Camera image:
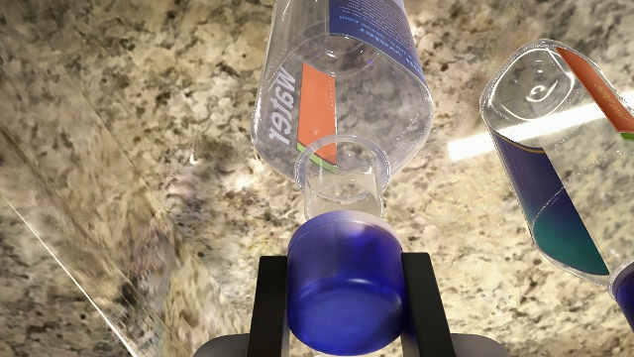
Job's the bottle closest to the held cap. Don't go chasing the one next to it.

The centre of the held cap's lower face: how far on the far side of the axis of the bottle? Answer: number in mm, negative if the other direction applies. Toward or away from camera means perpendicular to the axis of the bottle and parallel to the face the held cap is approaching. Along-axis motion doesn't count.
-8.2
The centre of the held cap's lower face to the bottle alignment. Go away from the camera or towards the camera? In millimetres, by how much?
Away, 8.2 mm
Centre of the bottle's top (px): (343, 210)
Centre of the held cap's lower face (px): (344, 253)
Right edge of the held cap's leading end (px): (402, 251)
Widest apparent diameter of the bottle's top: 81 px
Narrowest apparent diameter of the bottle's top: 61 px
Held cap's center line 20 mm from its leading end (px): (347, 312)
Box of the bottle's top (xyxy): [303, 178, 383, 240]
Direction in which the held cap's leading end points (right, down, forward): [0.00, -0.60, 0.80]
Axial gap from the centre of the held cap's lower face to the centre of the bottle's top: 27.1 mm
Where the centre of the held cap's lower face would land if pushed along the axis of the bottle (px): (342, 190)
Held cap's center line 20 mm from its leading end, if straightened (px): (346, 312)
